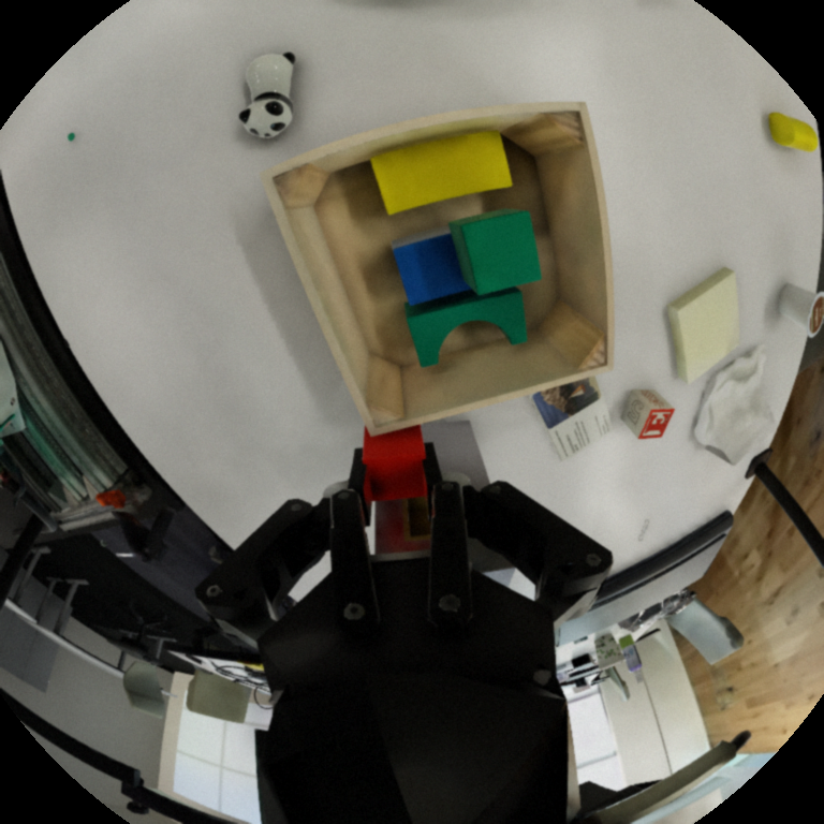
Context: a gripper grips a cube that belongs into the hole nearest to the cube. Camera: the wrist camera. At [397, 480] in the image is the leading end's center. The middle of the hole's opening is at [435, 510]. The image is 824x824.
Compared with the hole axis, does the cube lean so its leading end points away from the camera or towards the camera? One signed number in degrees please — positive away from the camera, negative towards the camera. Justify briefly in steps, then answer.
If it were straight, the cube would be seen about 44° from end-on
It's seen about 48° from end-on
Its back end leans 48 - 44 = 4° away from the camera, so its leading end points towards the camera
Answer: -4

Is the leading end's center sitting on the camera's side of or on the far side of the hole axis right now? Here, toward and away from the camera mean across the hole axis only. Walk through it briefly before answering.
Leading end at [397, 480], hole at [435, 510]
Gap along the axis ≈ 13.9 mm
Pushed straight in, it lands at [399, 497]
Its miss has a component of 15.6 px away from the camera
Scale that way ≈ 1.37 px/mm
Offset = 15.6 / 1.37 = 11.4 mm
Answer: far side
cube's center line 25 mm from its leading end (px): [393, 443]
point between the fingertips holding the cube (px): [395, 461]
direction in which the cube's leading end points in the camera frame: [0.05, 0.86, 0.51]
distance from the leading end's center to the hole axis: 22.7 mm
